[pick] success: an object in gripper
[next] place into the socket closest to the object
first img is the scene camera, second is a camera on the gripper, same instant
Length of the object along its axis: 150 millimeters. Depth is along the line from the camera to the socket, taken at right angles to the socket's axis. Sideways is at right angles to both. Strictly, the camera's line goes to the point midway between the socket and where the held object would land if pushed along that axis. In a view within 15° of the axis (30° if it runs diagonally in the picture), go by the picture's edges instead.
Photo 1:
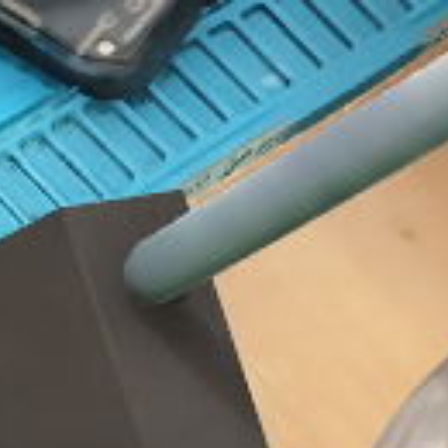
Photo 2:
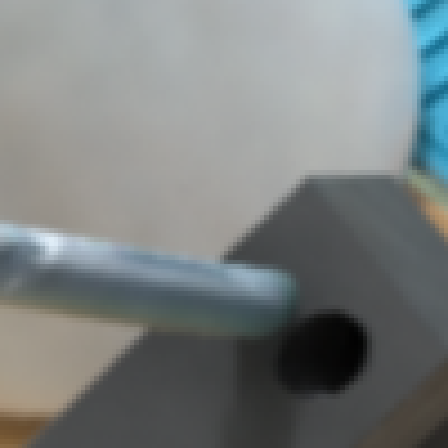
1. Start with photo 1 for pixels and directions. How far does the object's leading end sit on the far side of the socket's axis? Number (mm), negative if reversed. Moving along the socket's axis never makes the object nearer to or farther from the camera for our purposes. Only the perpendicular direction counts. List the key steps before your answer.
Photo 1: leading end at (136, 282), socket at (165, 271)
Photo 2: leading end at (272, 306), socket at (321, 355)
Let g be the gap along the axis, d the offset away from photo 1's camera, and s the offset downward in photo 1
s ≈ -0.3 mm
In photo 1 it looks -3.1 mm out along the axis: 0.75 g + 0.66 d = -3.1
In photo 2 it looks 3.0 mm out along the axis: 0.32 g - 0.58 d + 0.75 s = 3.0
Solving: g = 0.5 mm, d = -5.3 mm
Answer: -5.3

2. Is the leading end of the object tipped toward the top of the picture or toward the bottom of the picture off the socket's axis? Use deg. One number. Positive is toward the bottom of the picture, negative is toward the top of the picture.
+5
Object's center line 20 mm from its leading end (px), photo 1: (271, 199)
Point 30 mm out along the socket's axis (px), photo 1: (399, 164)
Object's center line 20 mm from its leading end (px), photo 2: (184, 290)
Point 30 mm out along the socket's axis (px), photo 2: (182, 382)
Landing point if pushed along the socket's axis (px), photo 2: (274, 306)
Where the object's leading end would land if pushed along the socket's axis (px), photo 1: (133, 284)
